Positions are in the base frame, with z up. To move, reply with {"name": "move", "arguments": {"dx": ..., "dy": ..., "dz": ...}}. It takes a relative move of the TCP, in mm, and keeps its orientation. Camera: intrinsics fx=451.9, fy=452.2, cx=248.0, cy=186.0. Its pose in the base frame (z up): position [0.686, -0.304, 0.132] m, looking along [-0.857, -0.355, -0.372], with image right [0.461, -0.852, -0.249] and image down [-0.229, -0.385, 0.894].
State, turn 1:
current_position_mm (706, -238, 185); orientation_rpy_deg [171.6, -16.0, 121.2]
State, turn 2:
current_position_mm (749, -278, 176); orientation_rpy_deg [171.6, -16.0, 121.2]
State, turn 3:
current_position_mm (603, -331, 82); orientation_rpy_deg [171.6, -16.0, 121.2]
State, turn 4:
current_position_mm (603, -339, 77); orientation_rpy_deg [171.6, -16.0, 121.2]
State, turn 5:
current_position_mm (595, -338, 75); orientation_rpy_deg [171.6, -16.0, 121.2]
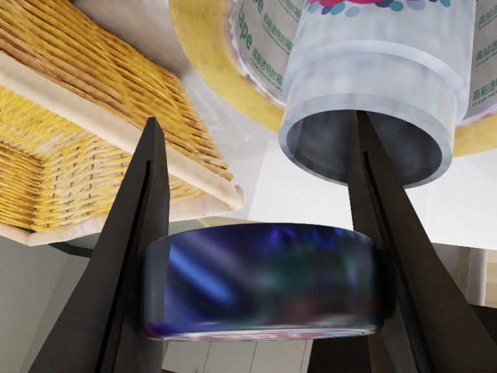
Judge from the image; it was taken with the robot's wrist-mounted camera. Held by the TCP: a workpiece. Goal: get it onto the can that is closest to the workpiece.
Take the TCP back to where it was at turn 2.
{"name": "move", "arguments": {"dx": 154, "dy": 60, "dz": 101}}
